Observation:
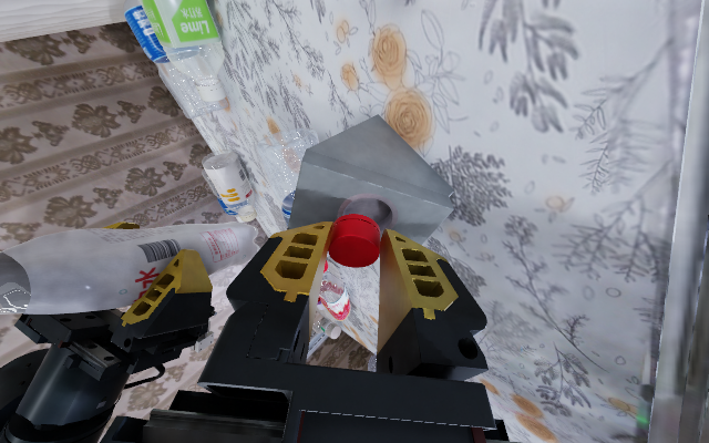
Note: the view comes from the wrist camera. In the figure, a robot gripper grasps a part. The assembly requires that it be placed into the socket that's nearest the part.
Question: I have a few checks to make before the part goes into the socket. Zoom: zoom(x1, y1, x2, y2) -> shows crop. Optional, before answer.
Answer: zoom(270, 160, 420, 310)
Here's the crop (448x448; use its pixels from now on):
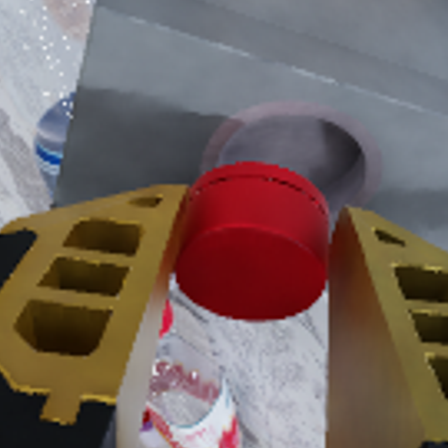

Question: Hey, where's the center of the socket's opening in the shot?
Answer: [290, 172]

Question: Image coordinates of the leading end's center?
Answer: [256, 214]

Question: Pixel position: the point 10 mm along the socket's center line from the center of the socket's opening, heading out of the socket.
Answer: [290, 203]

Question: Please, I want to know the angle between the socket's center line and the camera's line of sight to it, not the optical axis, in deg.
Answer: 44

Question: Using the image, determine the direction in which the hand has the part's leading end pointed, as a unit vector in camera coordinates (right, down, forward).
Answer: [0.10, -0.70, 0.71]

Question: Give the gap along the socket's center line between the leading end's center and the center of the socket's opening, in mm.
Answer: 20

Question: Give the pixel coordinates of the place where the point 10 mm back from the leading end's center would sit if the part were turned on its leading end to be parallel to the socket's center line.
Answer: [254, 252]

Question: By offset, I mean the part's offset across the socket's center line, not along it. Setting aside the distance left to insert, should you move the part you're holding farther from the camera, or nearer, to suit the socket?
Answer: Farther

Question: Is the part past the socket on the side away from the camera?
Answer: No

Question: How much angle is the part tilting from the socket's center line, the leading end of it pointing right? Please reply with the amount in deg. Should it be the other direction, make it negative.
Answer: 3
